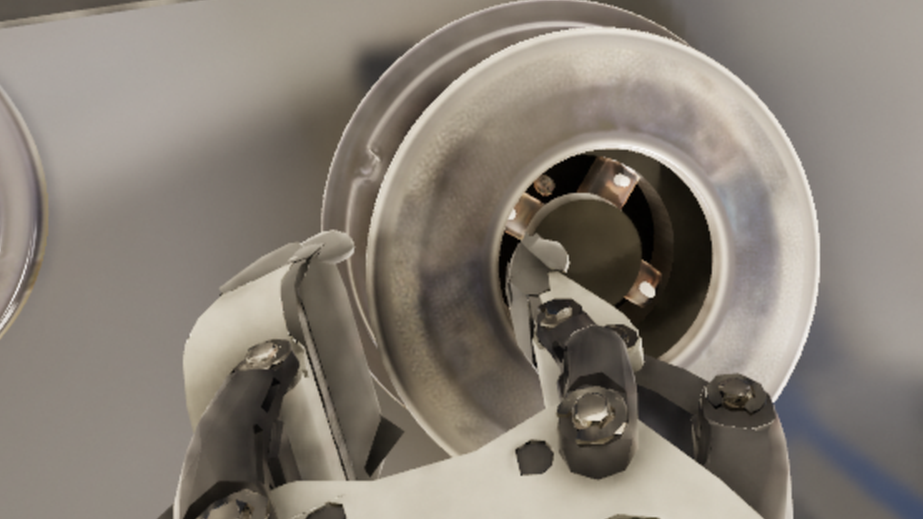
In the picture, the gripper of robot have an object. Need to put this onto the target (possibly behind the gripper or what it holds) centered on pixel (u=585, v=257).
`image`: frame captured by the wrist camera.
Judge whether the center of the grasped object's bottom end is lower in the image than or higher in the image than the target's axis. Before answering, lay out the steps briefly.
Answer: Leading end at (608, 260), target at (585, 257)
Gap along the axis ≈ 22.8 mm
Pushed straight on, it lands at (587, 240)
Its miss has a component of 17.2 px toward the top of the picture
Scale that way ≈ 2.92 px/mm
Offset = 17.2 / 2.92 = 5.9 mm
Answer: Higher
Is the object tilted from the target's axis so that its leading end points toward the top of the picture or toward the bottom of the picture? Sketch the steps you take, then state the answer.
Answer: Leading end at (608, 260)
10 mm back along its center line: (620, 267)
If it were straight, that would be at (619, 271)
The difference has a component of 3.2 px toward the top of the picture
At about 3.58 px/mm, that's 3.2 / 3.58 = 0.9 mm
Its back end leans asin(0.9 / 10) = 5° that way, so its leading end points toward the bottom of the picture
Answer: Down
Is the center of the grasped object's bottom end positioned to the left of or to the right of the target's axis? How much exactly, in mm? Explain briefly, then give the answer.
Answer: Leading end at (608, 260), target at (585, 257)
Gap along the axis ≈ 22.8 mm
Pushed straight on, it lands at (587, 240)
Its miss has a component of 2.3 px right
Scale that way ≈ 2.88 px/mm
Offset = 2.3 / 2.88 = 0.8 mm
Answer: Right, 0.8 mm
